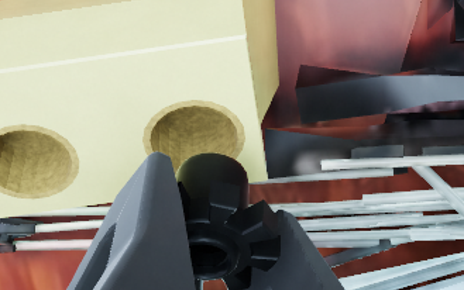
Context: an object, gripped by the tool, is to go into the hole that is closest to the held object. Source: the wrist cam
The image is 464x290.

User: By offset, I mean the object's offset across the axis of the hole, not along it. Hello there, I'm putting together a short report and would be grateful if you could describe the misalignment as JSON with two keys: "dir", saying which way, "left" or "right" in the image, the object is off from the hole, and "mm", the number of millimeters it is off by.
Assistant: {"dir": "right", "mm": 3.4}

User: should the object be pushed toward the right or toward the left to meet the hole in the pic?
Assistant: toward the left

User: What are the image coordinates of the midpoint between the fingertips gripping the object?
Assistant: (207,203)

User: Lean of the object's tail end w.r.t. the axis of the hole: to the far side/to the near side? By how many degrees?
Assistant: 3 degrees to the far side

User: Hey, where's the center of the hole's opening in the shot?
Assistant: (194,139)

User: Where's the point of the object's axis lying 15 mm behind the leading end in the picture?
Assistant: (206,238)

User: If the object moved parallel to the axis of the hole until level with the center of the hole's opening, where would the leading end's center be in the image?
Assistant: (210,130)

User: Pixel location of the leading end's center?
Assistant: (212,174)

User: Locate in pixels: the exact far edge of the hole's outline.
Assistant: (195,171)

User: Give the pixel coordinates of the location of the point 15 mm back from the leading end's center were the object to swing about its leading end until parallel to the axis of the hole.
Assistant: (216,235)

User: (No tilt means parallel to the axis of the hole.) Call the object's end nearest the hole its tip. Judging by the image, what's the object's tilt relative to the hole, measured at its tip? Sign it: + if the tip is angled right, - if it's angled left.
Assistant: 7°

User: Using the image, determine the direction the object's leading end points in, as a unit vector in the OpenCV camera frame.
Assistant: [0.05, -0.60, 0.80]

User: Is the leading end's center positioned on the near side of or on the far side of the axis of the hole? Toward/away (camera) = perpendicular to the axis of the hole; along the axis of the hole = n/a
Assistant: near side
